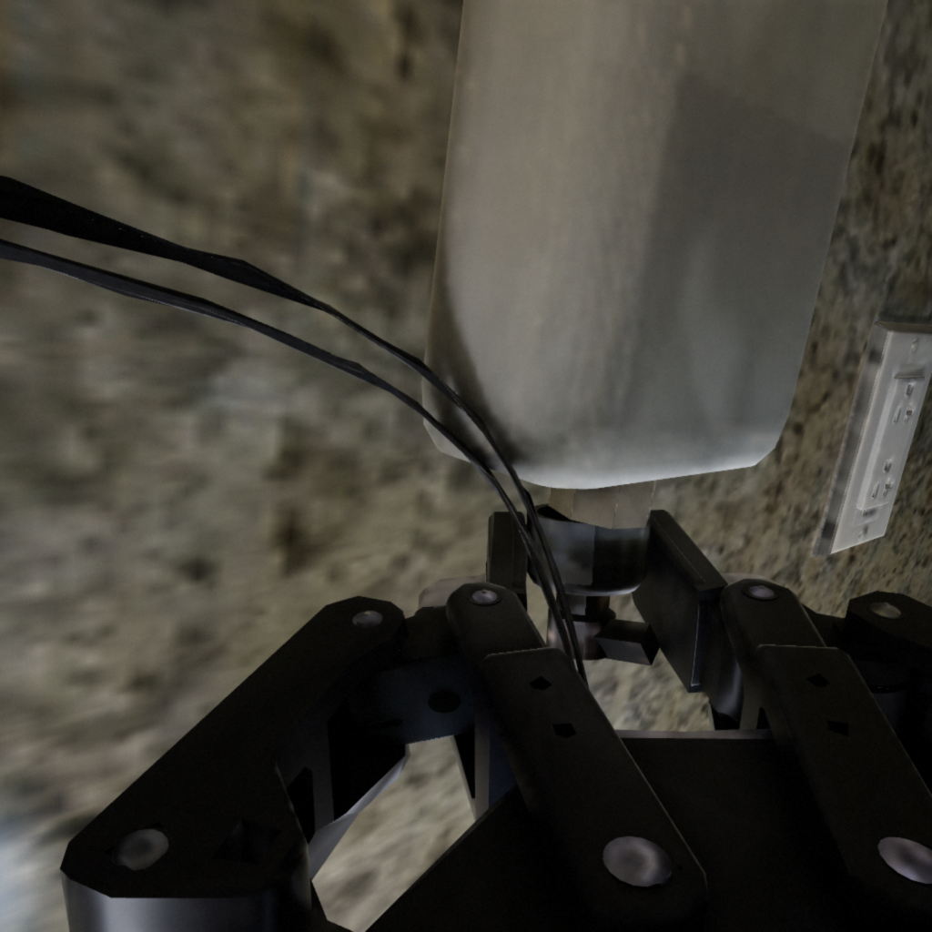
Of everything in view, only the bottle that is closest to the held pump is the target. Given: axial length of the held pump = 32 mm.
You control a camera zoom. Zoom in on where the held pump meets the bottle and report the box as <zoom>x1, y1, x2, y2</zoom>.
<zoom>490, 400, 740, 650</zoom>
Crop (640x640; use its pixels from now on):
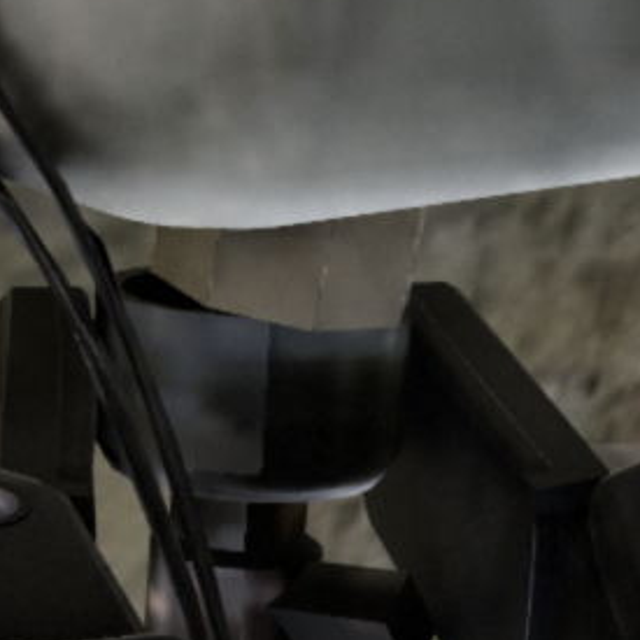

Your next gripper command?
Tilt the held pump's rear end 6° left and 5° away from the camera, pivoting on its leading end. Shift the held pump 2.2 mm right and 11.5 mm towards the camera. Then push it straight on.
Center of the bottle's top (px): (280, 284)
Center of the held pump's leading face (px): (252, 282)
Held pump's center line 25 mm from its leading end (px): (233, 575)
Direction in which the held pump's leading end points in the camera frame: [0.04, -0.99, -0.16]
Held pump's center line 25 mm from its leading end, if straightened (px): (201, 559)
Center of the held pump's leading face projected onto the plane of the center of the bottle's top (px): (260, 237)
